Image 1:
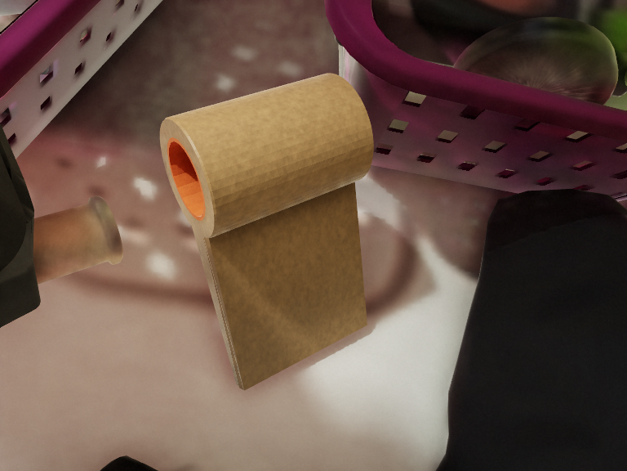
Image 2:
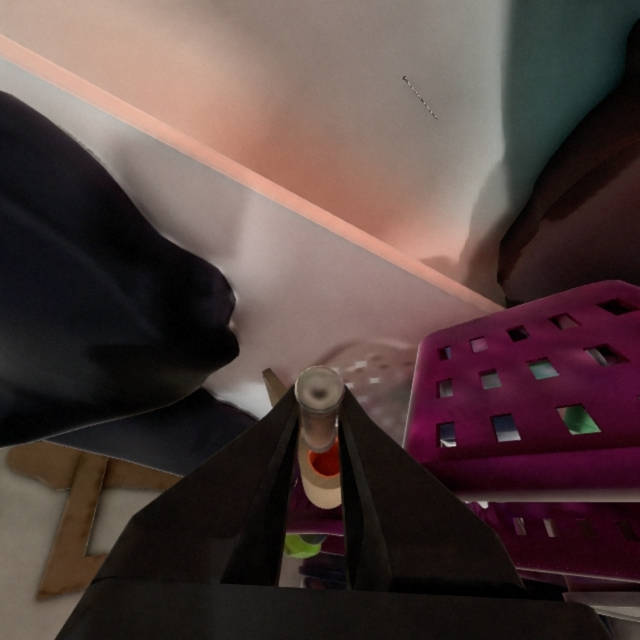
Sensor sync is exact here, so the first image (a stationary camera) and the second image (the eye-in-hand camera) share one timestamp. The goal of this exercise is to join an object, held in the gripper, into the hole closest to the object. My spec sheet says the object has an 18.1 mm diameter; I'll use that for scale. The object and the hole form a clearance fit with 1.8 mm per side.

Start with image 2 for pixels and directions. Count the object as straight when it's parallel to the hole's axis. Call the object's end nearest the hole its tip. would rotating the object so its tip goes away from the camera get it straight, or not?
no
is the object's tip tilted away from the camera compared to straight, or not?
yes
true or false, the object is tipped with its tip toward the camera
false
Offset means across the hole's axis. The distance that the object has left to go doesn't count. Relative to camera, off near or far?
Far
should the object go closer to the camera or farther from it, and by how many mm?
closer to the camera, 2.5 mm
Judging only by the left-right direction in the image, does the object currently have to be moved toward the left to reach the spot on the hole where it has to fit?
No
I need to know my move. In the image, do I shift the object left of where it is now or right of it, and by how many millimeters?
Right of it, 5.2 mm
